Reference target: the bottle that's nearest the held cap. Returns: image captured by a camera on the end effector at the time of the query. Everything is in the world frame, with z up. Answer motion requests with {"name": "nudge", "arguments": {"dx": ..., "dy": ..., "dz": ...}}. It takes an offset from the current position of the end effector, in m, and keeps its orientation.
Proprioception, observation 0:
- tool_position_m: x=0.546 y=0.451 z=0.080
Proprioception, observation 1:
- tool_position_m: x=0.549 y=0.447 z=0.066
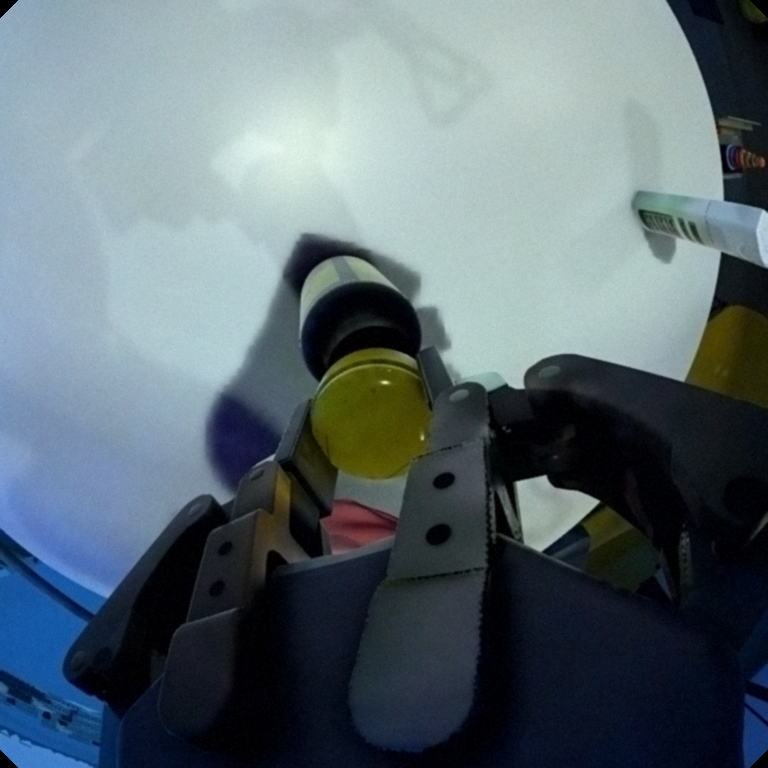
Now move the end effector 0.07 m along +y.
{"name": "nudge", "arguments": {"dx": 0.000, "dy": 0.070, "dz": 0.000}}
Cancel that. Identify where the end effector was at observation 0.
x=0.546 y=0.451 z=0.080
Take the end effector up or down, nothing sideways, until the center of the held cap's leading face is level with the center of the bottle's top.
{"name": "nudge", "arguments": {"dx": 0.000, "dy": 0.000, "dz": -0.008}}
